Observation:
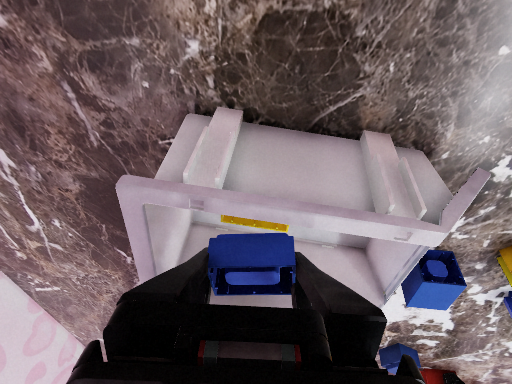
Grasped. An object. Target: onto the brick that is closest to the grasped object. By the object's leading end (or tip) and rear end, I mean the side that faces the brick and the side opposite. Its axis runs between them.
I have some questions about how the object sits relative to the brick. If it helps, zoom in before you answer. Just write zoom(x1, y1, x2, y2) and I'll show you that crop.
zoom(200, 160, 340, 300)
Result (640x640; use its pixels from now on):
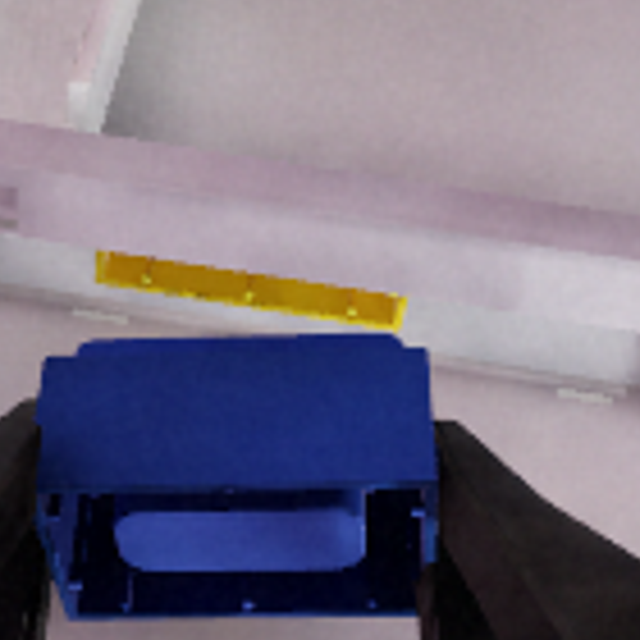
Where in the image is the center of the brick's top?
[257, 239]
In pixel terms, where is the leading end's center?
[245, 395]
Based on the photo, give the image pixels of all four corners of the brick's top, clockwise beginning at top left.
[98, 134], [441, 188], [400, 334], [91, 284]
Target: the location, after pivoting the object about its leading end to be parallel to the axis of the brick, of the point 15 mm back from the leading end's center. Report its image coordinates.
[231, 491]
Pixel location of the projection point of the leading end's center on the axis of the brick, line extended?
[234, 387]
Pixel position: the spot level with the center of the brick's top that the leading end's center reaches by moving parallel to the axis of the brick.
[267, 247]
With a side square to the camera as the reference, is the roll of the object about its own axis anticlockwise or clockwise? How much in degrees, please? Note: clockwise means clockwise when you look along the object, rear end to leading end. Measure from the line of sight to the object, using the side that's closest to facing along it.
6° anticlockwise
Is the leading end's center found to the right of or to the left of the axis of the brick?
Right
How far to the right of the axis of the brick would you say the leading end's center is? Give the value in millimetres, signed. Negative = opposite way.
2
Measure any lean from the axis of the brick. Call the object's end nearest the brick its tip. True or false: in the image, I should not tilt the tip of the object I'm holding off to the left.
True
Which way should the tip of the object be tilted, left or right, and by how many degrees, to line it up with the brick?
Right, 5 degrees
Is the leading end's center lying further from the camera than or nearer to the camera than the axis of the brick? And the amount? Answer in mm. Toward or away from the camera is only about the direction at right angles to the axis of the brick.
1 mm further
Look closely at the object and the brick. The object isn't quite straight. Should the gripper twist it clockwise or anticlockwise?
clockwise
